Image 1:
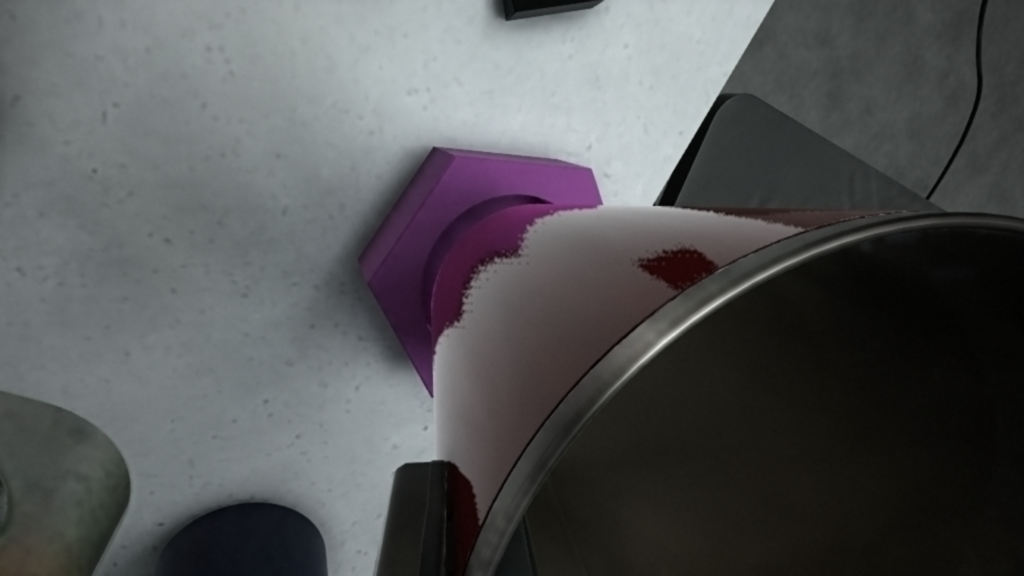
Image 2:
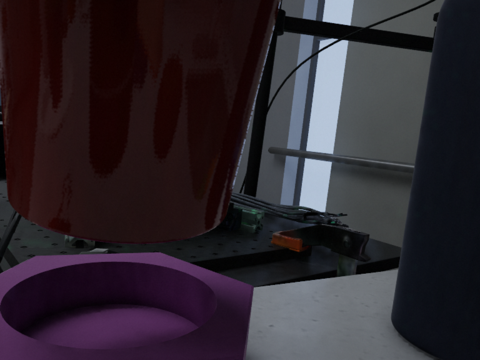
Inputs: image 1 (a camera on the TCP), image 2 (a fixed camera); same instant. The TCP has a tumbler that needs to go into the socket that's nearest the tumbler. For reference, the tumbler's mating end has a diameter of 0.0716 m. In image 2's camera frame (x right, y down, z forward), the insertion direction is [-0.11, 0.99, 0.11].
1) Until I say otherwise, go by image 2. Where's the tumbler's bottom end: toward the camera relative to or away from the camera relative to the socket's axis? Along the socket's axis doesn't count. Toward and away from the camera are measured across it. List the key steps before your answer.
Image 2: leading end at (125, 197), socket at (116, 294)
Image 1: leading end at (533, 306), socket at (510, 285)
Let g be the gap along the axis, d the offset away from image 2's camera, and s the offset to the right in image 2
s ≈ 0.5 mm
In image 2 it looks 31.5 mm out along the axis: 0.92 g + 0.39 d = 31.5
In image 1 it looks 10.4 mm out along the axis: 0.47 g + 0.88 d - 0.03 s = 10.4
Solving: g = 37.8 mm, d = -8.3 mm
Answer: toward
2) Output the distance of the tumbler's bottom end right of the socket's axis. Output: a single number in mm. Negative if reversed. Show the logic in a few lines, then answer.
Leading end at (125, 197), socket at (116, 294)
Gap along the axis ≈ 37.8 mm
Pushed straight in, it lands at (117, 304)
Its miss has a component of 1.3 px right
Scale that way ≈ 2.92 px/mm
Offset = 1.3 / 2.92 = 0.4 mm
Answer: 0.4
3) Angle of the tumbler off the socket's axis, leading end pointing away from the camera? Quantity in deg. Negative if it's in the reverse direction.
11
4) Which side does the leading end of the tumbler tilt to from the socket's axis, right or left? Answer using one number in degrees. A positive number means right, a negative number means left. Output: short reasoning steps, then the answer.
Leading end at (125, 197)
50 mm back along its center line: (141, 43)
If it were straight, that would be at (137, 45)
The difference has a component of 3.9 px right
At about 3.33 px/mm, that's 3.9 / 3.33 = 1.2 mm
Its rear end leans asin(1.2 / 50) = 1° that way, so its leading end points left
Answer: -1
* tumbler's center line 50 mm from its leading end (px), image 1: (582, 354)
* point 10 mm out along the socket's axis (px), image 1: (519, 293)
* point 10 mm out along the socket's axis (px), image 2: (118, 268)
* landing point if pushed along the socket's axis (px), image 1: (496, 273)
